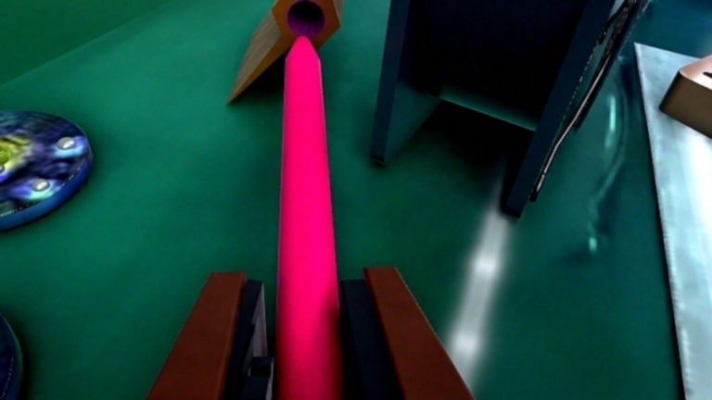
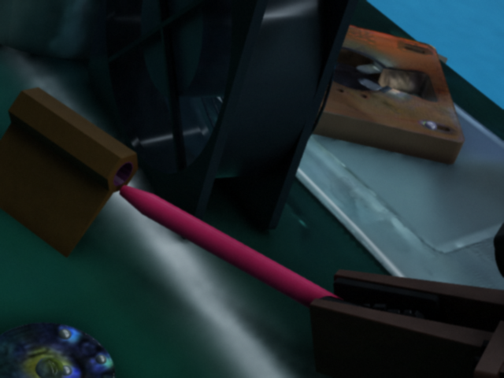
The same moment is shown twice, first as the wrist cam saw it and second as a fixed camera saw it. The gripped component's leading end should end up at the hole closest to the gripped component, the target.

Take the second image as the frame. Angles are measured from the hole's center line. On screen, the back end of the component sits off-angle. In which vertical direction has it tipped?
Up
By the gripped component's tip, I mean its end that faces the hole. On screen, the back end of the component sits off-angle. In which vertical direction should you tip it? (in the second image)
Down
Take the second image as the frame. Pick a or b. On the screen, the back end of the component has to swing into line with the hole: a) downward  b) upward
a
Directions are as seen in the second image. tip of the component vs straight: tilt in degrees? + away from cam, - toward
-3.2°
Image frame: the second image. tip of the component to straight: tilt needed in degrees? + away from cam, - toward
+3.2°
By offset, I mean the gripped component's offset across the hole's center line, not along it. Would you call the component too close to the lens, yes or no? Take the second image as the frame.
No
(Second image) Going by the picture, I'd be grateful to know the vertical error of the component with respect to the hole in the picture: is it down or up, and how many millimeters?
Down, 4.8 mm
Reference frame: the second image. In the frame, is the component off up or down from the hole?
down
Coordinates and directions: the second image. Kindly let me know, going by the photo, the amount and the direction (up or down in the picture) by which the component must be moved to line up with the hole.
Up, 4.8 mm
